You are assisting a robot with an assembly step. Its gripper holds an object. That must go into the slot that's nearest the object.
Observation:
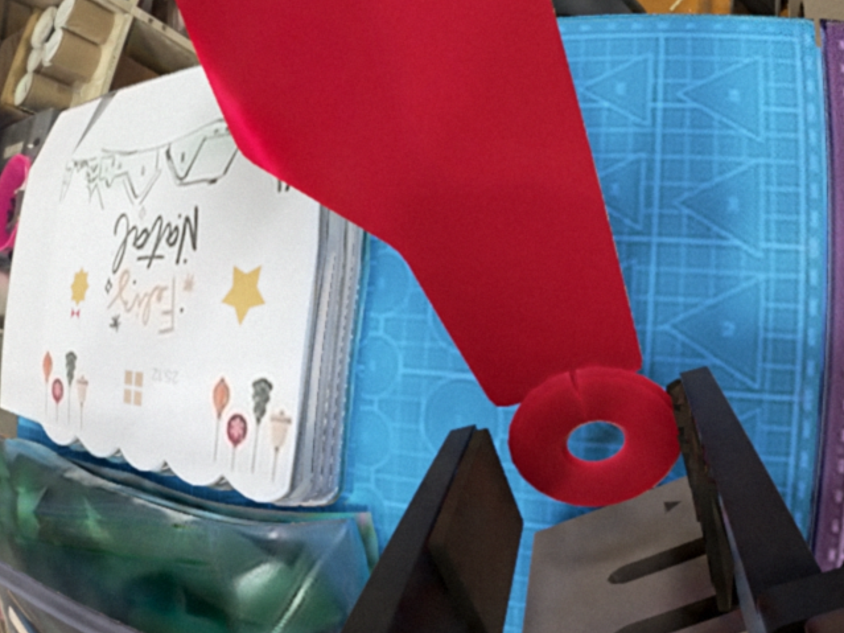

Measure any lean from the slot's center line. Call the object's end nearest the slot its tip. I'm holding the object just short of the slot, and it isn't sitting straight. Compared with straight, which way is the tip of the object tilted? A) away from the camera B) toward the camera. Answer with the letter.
A
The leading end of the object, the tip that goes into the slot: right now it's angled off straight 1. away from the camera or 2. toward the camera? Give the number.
1
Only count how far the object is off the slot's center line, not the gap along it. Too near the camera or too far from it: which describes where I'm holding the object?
Too near the camera.
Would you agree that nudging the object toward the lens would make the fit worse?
Yes
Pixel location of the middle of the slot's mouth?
(678, 554)
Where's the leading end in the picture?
(629, 499)
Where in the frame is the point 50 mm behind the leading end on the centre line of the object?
(532, 322)
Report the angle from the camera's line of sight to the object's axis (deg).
52 deg
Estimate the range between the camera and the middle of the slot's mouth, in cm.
16.6 cm
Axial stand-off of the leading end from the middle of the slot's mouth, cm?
2.4 cm
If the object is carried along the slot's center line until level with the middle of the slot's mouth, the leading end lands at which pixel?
(665, 569)
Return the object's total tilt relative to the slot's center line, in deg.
5 deg
